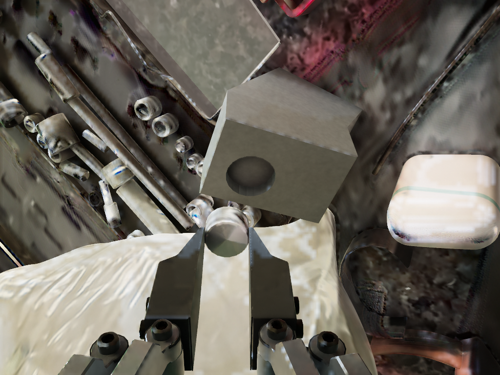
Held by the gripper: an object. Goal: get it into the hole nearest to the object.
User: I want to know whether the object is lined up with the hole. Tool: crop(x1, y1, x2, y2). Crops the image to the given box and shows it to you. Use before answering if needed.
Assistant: crop(150, 130, 330, 310)
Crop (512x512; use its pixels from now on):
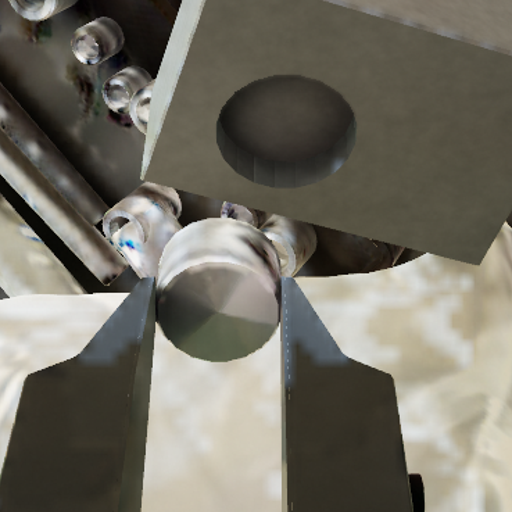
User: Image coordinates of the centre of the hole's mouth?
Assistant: x=286, y=133
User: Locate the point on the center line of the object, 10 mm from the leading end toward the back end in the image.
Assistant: x=218, y=304
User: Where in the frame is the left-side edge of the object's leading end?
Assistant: x=159, y=267
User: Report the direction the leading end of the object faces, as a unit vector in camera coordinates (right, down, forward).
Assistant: [-0.02, -0.46, 0.89]
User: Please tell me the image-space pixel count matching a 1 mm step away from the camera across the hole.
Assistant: 5.0
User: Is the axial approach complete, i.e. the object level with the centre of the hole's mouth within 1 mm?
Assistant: no
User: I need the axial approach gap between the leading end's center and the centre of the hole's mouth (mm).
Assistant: 24.1 mm
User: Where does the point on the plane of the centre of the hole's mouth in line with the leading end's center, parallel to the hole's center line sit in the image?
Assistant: x=224, y=169
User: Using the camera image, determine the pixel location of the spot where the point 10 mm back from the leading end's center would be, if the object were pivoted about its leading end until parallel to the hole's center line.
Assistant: x=218, y=314
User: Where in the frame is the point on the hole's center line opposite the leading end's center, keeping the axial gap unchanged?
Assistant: x=288, y=230
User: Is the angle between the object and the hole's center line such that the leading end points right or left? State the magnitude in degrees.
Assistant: left, 0.3°
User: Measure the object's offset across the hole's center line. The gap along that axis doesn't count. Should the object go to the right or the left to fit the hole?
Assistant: It should go to the right.
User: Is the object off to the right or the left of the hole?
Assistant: It's off to the left.
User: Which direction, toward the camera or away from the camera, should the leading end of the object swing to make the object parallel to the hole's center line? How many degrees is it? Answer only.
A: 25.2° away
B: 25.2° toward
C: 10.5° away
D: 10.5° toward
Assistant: D
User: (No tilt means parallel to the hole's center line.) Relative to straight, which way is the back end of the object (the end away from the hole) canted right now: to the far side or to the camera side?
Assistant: Camera side
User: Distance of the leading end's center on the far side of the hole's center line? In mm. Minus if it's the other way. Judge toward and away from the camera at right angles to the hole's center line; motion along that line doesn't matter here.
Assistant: +7.5
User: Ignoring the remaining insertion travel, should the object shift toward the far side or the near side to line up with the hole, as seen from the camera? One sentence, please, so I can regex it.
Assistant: It should shift toward the near side.
